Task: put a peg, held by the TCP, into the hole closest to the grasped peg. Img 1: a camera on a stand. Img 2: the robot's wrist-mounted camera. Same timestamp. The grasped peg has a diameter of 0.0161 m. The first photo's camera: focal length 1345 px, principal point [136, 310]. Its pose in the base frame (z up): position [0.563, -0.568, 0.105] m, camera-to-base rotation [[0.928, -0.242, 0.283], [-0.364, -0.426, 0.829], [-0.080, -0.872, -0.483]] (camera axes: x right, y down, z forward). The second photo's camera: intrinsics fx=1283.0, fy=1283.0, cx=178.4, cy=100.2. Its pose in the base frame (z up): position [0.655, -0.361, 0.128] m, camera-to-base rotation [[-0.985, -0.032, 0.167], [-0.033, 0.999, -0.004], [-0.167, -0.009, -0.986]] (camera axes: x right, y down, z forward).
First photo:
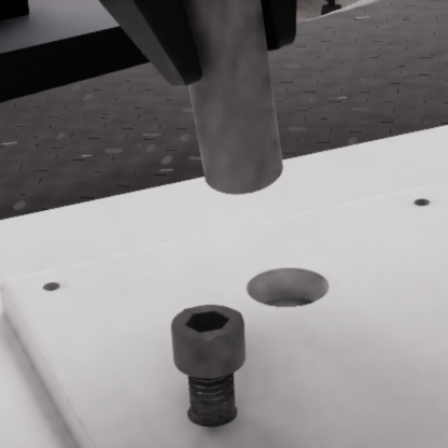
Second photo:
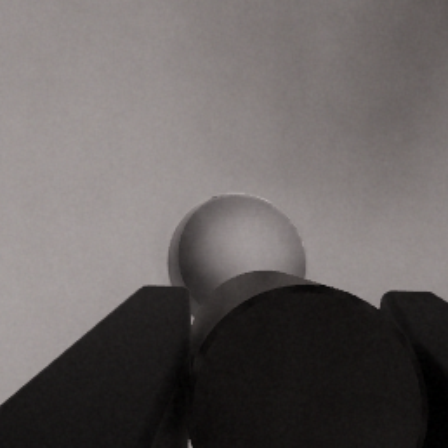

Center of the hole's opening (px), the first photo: [287, 286]
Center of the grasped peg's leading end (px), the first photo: [244, 173]
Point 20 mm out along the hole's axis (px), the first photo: [285, 200]
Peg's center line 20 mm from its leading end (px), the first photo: [230, 88]
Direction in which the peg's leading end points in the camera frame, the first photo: [0.18, 0.77, 0.61]
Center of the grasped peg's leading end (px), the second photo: [265, 348]
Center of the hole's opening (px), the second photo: [236, 263]
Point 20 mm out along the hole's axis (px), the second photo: [213, 284]
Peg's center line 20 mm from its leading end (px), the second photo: [278, 366]
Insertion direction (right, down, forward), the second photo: [0.17, 0.01, 0.99]
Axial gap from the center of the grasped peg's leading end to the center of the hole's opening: 25.3 mm
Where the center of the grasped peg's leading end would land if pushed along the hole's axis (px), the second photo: [286, 311]
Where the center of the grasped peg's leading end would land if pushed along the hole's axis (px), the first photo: [249, 282]
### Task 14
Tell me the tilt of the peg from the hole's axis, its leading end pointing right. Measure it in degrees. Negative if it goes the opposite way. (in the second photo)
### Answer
-8.9
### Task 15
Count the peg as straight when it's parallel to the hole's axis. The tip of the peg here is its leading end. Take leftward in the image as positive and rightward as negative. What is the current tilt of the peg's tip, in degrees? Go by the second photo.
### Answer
8.9°
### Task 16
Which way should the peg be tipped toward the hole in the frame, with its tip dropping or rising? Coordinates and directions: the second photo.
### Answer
rising
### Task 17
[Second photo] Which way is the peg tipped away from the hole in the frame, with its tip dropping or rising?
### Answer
dropping
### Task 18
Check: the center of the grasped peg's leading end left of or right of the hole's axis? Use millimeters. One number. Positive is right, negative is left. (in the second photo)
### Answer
6.2
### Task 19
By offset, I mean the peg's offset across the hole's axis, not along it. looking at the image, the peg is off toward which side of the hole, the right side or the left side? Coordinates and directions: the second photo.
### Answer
the right side
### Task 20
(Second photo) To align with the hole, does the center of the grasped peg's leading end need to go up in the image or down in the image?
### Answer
Up
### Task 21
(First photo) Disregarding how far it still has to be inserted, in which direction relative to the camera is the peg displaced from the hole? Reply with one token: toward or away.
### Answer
away
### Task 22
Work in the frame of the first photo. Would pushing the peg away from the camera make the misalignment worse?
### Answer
Yes
